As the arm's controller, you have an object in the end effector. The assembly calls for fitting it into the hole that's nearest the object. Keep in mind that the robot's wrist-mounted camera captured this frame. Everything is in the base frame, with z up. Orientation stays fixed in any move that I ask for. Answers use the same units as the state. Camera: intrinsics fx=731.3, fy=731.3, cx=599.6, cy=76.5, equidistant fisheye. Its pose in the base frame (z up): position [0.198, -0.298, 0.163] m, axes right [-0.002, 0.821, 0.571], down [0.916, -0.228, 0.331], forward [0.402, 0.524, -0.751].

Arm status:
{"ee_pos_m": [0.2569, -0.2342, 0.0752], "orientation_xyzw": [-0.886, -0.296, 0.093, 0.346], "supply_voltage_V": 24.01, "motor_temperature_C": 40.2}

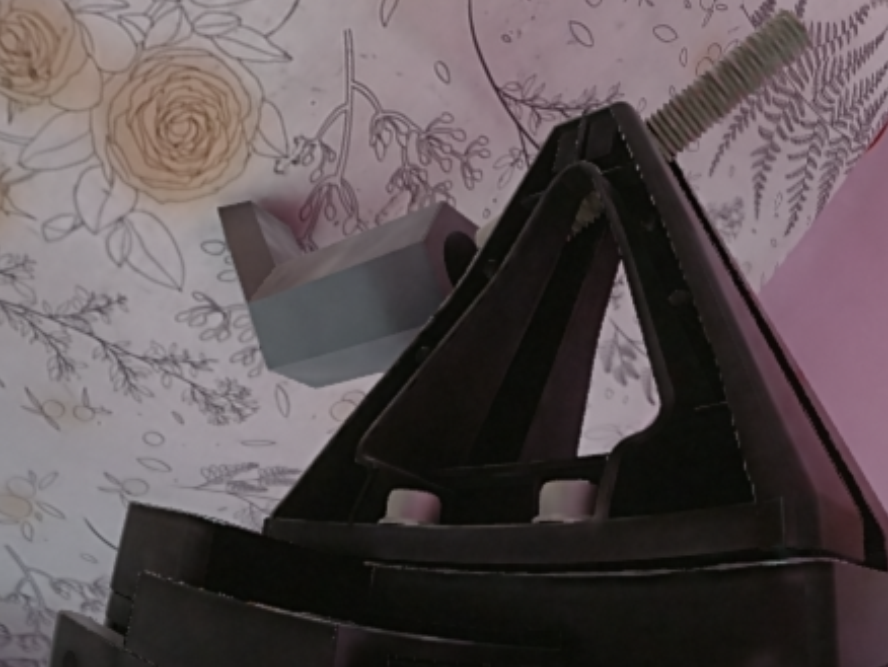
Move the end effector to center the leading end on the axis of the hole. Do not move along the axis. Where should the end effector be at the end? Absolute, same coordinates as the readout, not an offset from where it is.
[0.2604, -0.2280, 0.0701]
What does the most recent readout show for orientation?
[-0.886, -0.296, 0.093, 0.346]
